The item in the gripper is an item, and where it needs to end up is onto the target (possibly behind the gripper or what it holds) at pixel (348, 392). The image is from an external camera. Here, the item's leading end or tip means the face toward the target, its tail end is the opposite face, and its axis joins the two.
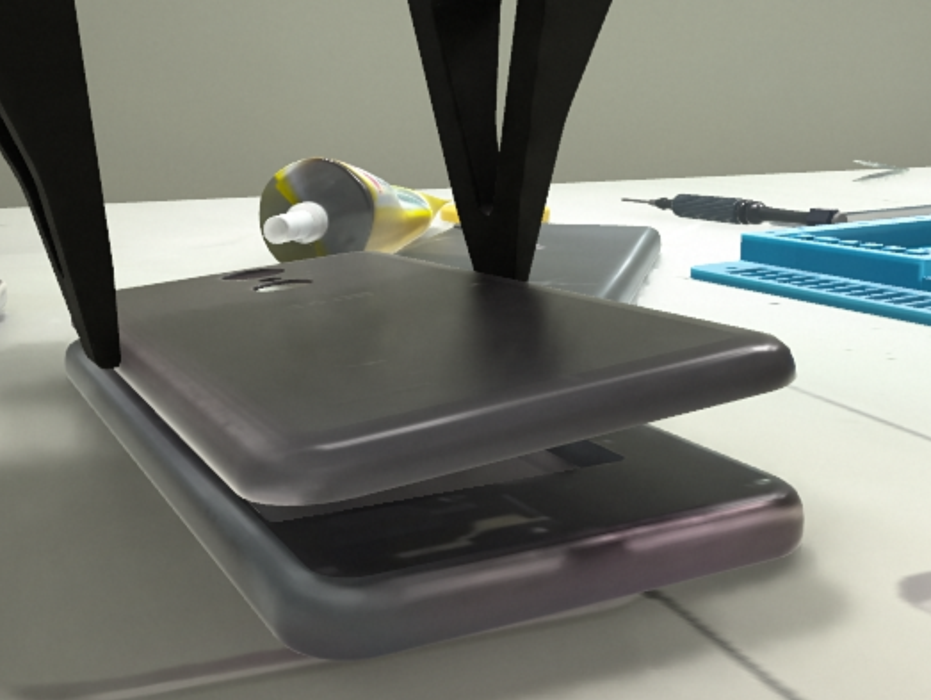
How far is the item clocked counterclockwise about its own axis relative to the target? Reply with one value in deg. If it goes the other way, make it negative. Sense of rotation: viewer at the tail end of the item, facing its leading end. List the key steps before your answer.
Across its leading end, its midline runs from (128, 383) to (533, 303)
Matched to the target, that would run from (129, 384) to (530, 302)
So it's rolled about 2° clockwise
So: -2
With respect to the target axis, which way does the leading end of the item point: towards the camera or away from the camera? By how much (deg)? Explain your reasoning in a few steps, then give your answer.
Leading end at (346, 340)
10 mm back along its center line: (339, 280)
If it were straight, that would be at (345, 280)
The difference has a component of 0.1 px away from the camera
At about 0.99 px/mm, that's 0.1 / 0.99 = 0.1 mm
Its tail end leans asin(0.1 / 10) = 1° that way, so its leading end points towards the camera
So: Towards, 1°
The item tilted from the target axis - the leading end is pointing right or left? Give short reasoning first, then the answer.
Leading end at (346, 340)
10 mm back along its center line: (339, 280)
If it were straight, that would be at (345, 280)
The difference has a component of 5.8 px left
At about 6.1 px/mm, that's 5.8 / 6.1 = 1.0 mm
Its tail end leans asin(1.0 / 10) = 6° that way, so its leading end points right
So: Right
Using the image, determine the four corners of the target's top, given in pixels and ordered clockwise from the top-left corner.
(61, 335), (368, 304), (827, 489), (301, 605)
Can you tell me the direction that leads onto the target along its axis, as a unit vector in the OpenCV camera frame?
[0.01, 0.99, 0.12]
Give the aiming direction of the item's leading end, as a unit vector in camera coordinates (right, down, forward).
[0.10, 0.99, 0.12]
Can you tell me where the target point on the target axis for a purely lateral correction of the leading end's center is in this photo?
(347, 339)
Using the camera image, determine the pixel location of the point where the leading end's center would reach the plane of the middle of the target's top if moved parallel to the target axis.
(347, 394)
